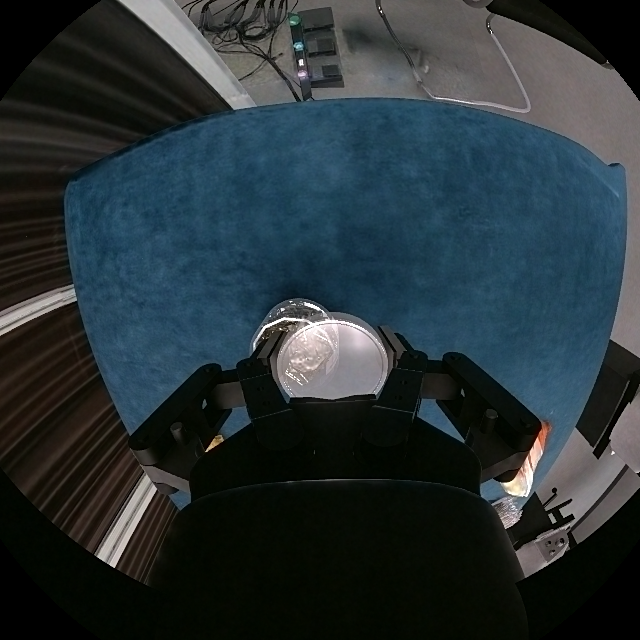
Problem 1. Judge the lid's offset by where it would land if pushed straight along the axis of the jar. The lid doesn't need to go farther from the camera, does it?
Yes, it does.
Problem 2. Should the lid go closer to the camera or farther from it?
Farther
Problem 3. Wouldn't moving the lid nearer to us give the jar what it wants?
No
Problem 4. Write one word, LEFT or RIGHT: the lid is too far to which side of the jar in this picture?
RIGHT
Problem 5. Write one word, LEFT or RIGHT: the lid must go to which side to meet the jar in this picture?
LEFT
